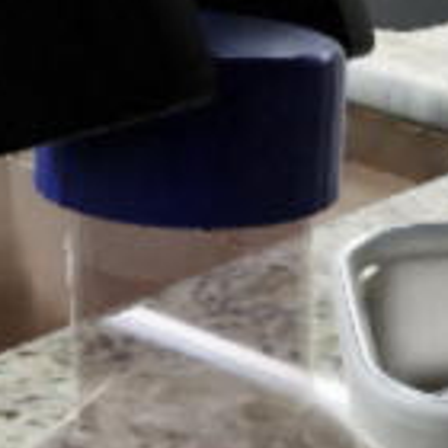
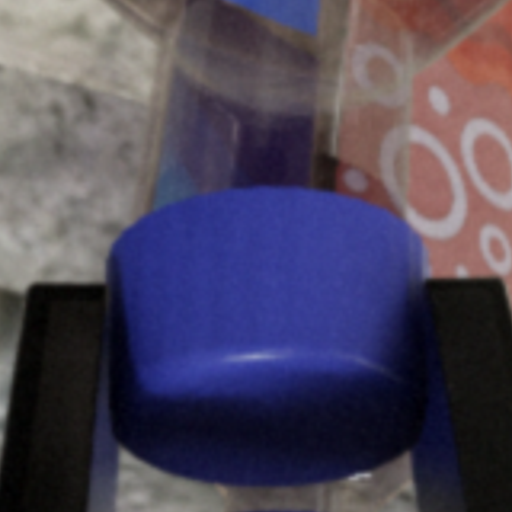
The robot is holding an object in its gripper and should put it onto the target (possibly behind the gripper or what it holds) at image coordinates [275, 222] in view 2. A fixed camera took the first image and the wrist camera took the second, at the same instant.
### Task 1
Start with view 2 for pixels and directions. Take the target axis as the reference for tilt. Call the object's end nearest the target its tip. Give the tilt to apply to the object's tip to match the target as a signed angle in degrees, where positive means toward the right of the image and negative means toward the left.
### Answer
+6°
